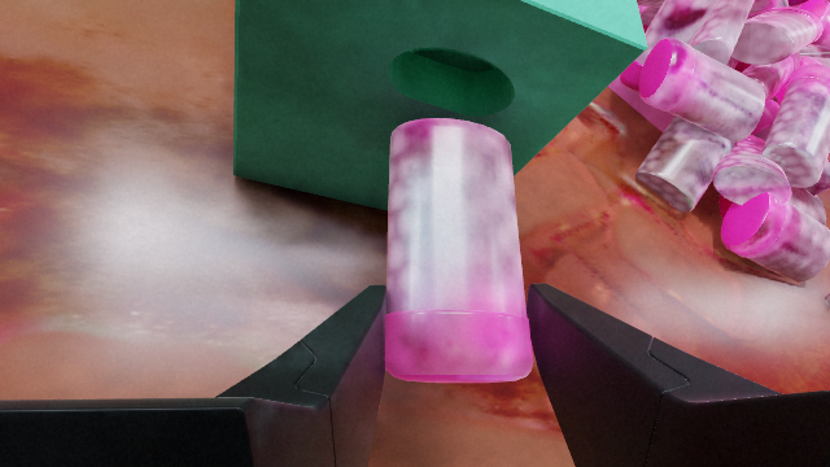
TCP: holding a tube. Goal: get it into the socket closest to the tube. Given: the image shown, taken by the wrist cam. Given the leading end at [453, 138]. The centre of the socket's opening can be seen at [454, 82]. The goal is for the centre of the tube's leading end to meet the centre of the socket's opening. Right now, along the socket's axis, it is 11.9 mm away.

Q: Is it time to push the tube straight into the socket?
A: Not yet. Swing the tube's tail end 3 degrees to the left and 7 degrees nearer to the camera, pivoting on its leading end. Move the tube 9.2 mm nearer to the camera. Then slide it straight in.
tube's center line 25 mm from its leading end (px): [456, 222]
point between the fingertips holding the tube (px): [453, 304]
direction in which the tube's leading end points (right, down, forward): [0.00, -0.94, 0.34]
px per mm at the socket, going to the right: 3.7
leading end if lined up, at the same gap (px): [453, 116]
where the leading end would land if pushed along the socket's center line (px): [454, 106]
